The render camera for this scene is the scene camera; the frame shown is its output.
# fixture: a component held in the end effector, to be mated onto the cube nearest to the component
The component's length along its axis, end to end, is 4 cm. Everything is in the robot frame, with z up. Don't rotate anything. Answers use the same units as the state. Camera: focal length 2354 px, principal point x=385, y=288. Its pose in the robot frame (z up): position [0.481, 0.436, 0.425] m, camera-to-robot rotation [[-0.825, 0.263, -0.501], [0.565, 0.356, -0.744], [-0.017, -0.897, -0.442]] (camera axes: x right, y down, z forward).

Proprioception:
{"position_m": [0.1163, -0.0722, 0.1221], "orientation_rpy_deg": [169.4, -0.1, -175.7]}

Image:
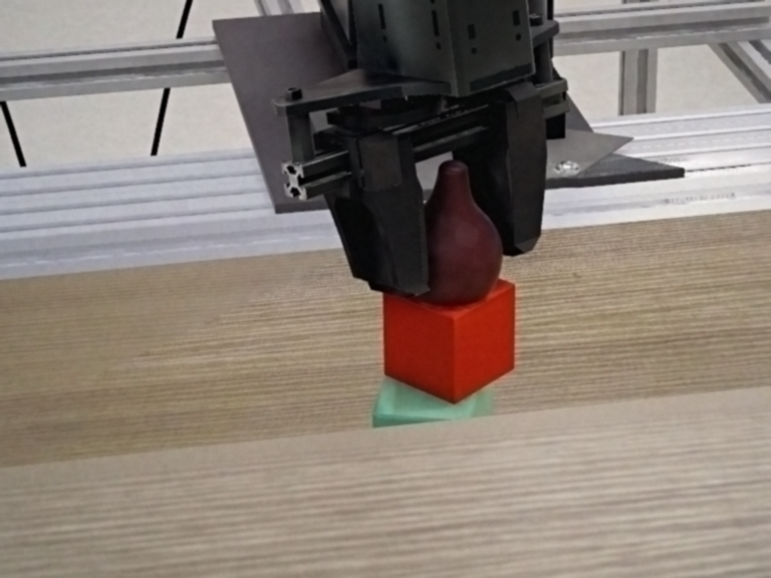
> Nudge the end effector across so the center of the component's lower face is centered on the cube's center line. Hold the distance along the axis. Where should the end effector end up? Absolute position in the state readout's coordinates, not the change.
[0.1157, -0.0721, 0.1221]
